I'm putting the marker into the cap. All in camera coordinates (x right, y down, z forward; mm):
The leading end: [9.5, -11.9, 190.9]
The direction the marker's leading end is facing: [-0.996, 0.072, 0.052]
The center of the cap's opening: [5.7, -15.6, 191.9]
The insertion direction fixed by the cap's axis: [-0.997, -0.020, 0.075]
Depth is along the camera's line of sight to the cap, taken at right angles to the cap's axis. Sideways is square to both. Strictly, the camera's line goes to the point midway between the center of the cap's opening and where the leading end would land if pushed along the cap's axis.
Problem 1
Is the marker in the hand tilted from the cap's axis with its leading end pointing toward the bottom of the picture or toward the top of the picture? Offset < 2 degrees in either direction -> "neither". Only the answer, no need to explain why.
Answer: Down
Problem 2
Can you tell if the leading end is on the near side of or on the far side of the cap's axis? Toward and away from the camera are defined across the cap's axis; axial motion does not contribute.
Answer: Near side
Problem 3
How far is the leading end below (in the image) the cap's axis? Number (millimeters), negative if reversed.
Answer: +3.5
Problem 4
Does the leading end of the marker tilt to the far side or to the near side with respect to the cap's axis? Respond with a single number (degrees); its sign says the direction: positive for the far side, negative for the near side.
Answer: -2
